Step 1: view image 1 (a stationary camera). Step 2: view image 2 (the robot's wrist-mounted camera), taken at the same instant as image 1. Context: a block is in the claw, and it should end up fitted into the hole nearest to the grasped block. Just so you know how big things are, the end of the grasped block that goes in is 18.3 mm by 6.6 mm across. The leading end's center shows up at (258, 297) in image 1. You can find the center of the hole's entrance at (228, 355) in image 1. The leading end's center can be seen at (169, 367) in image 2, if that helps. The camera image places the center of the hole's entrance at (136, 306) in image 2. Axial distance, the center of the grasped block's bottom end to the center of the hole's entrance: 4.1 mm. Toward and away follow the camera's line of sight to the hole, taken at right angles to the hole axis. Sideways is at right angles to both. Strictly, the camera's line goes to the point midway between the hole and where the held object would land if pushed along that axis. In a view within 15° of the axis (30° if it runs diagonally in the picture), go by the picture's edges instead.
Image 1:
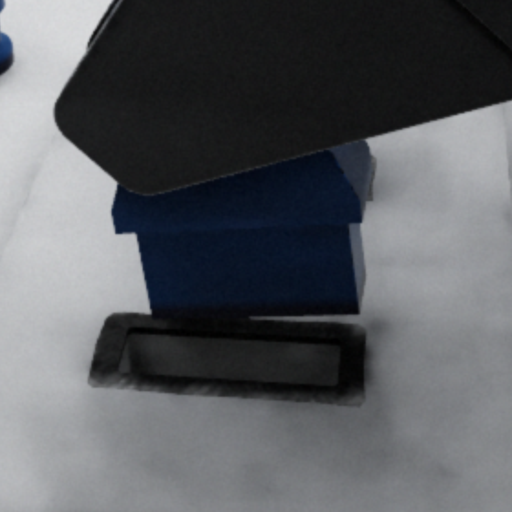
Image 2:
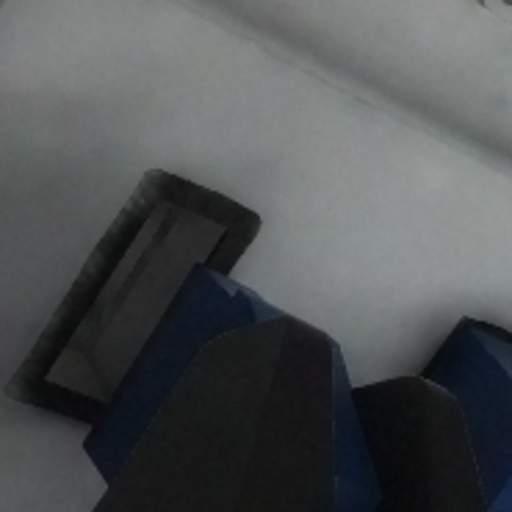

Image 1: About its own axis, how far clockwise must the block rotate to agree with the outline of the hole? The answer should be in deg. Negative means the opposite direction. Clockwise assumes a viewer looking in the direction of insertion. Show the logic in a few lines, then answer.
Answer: Across its leading end, its midline runs from (159, 300) to (363, 294)
Matched to the hole, that would run from (158, 303) to (363, 291)
So it's rolled about 3° clockwise
So: -3
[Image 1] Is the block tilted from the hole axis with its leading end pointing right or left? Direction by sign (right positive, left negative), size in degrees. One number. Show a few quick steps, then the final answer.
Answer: Leading end at (258, 297)
10 mm back along its center line: (243, 200)
If it were straight, that would be at (257, 200)
The difference has a component of 14.4 px left
At about 11.71 px/mm, that's 14.4 / 11.71 = 1.2 mm
Its rear end leans asin(1.2 / 10) = 7° that way, so its leading end points right
So: 7
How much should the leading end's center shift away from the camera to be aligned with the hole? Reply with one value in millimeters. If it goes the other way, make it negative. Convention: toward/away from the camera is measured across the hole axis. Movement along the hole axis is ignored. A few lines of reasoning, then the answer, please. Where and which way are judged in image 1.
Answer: Image 1: leading end at (258, 297), hole at (228, 355)
Image 2: leading end at (169, 367), hole at (136, 306)
Let g be the gap along the axis, d the offset away from image 1's camera, and s the offset to the right in image 1
s ≈ 2.7 mm
In image 1 it looks 5.2 mm out along the axis: 0.83 g + 0.56 d - 0.01 s = 5.2
In image 2 it looks -0.1 mm across the axis (right is positive): 0.63 d - 0.78 s = -0.1
Solving: g = 4.1 mm, d = 3.2 mm
So: -3.2
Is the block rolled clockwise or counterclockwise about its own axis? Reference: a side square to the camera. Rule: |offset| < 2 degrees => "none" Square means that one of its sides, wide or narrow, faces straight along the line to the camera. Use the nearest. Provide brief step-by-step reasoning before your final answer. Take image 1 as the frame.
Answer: Across its leading end, its midline runs from (159, 300) to (363, 294)
Square to the camera, that would run from (157, 311) to (362, 282)
So it's rolled about 13° clockwise
So: Clockwise
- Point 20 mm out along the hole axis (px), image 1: (224, 157)
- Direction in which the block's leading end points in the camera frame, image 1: [0.23, 0.87, 0.44]
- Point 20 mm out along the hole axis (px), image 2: (211, 444)
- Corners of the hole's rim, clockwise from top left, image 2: (160, 197), (232, 229), (114, 410), (40, 383)
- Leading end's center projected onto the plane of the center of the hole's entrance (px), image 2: (154, 341)
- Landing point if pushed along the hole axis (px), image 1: (258, 335)
